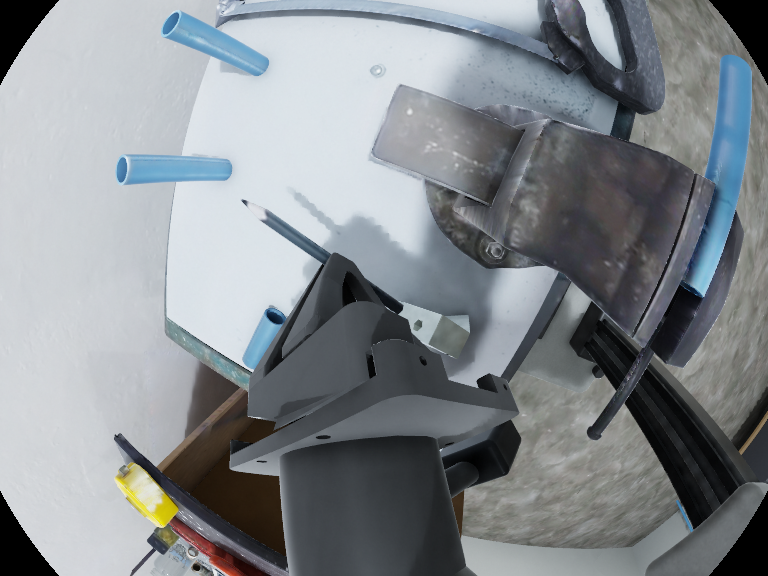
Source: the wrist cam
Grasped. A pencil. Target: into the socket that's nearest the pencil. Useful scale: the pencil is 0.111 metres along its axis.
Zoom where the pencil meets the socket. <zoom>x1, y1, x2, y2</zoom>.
<zoom>350, 270, 450, 370</zoom>
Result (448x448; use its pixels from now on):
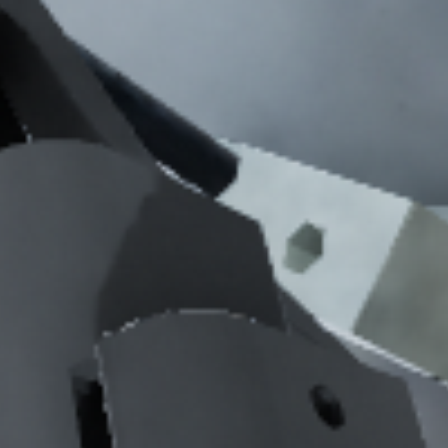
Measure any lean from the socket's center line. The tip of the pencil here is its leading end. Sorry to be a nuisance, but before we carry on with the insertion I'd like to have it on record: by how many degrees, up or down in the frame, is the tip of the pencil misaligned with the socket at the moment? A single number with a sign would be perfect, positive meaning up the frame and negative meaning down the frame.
-3.3°
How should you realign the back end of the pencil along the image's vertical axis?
Tilt it down
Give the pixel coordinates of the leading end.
(222, 176)
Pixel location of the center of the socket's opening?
(304, 247)
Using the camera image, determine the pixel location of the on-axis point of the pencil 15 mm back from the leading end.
(141, 120)
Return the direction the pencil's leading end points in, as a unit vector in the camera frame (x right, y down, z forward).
[0.73, 0.52, 0.45]
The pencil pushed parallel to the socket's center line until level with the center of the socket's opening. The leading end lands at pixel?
(319, 233)
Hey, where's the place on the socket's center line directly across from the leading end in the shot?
(206, 191)
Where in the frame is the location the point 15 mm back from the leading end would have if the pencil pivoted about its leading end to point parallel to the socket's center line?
(143, 129)
